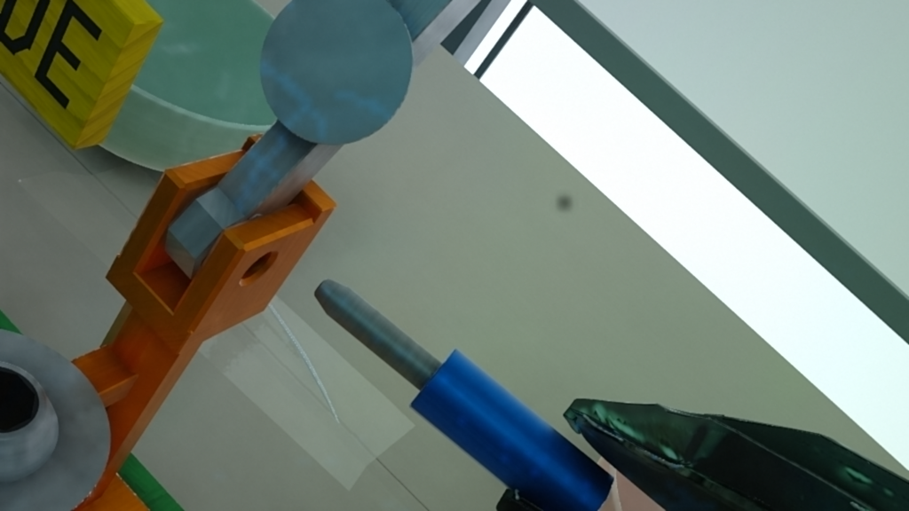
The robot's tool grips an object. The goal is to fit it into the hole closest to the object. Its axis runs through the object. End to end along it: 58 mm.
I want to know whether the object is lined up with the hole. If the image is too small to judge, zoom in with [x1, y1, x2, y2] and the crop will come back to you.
[190, 170, 520, 500]
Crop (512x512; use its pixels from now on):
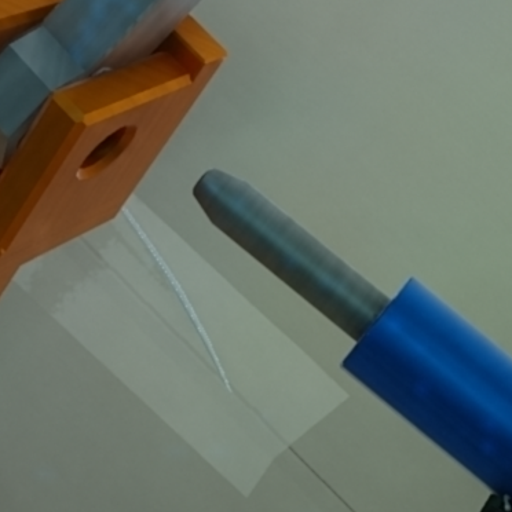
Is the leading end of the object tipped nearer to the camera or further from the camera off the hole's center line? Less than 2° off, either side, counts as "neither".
Nearer
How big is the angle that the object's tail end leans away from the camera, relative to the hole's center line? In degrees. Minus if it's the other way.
4
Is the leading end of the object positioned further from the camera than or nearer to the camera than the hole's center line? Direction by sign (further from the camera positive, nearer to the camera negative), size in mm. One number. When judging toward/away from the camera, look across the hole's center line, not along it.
6.5
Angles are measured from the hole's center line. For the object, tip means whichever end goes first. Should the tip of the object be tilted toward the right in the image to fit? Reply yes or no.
yes
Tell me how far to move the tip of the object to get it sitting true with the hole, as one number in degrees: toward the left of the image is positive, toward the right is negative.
-7°
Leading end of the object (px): [201, 179]
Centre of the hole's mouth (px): [106, 151]
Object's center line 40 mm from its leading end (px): [487, 413]
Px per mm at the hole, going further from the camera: 2.6
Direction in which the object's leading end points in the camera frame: [-0.78, -0.63, 0.06]
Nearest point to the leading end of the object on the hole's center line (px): [156, 203]
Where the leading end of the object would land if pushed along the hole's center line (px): [153, 129]
